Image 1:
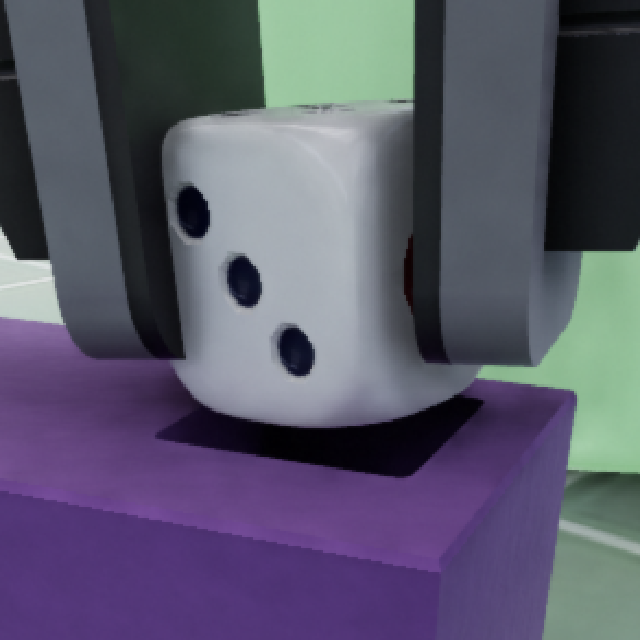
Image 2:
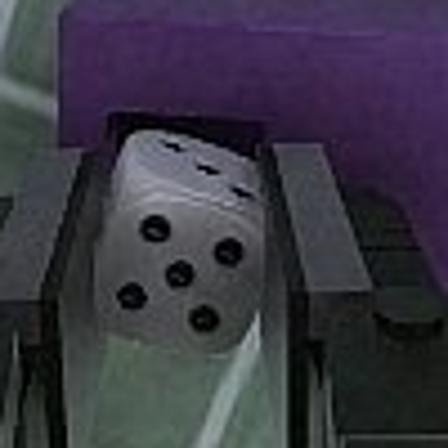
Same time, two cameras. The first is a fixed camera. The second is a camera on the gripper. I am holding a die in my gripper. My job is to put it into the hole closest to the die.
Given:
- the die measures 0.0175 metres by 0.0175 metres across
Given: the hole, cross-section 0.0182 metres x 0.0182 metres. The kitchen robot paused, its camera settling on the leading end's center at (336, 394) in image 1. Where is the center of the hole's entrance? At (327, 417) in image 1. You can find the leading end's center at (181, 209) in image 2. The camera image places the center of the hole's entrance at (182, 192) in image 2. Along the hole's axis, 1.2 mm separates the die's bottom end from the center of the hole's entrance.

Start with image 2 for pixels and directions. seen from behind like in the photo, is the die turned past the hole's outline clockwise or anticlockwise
clockwise
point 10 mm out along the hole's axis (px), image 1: (330, 264)
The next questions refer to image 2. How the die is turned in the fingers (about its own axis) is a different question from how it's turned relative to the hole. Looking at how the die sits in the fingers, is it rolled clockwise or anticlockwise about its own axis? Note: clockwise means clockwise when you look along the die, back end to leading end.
clockwise
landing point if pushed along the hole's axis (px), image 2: (182, 205)
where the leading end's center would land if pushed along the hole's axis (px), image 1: (336, 411)
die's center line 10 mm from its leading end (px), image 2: (180, 245)
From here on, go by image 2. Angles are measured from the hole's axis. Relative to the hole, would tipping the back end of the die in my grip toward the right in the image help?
No
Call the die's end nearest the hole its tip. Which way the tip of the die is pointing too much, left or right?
It points too much to the left.
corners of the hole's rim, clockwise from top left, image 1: (148, 438), (264, 369), (488, 399), (408, 480)
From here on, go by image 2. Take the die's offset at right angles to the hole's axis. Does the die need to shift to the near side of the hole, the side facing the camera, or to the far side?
near
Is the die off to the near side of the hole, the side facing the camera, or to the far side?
far
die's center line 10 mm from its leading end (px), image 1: (328, 239)
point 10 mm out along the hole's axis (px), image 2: (174, 226)
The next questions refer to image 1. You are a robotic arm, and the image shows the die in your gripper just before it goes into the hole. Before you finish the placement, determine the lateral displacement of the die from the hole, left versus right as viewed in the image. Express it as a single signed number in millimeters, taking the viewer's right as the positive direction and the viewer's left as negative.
+0.6 mm
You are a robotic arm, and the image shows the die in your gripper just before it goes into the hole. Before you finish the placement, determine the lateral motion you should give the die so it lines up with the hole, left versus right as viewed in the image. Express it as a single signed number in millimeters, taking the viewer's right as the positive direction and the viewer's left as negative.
-0.6 mm
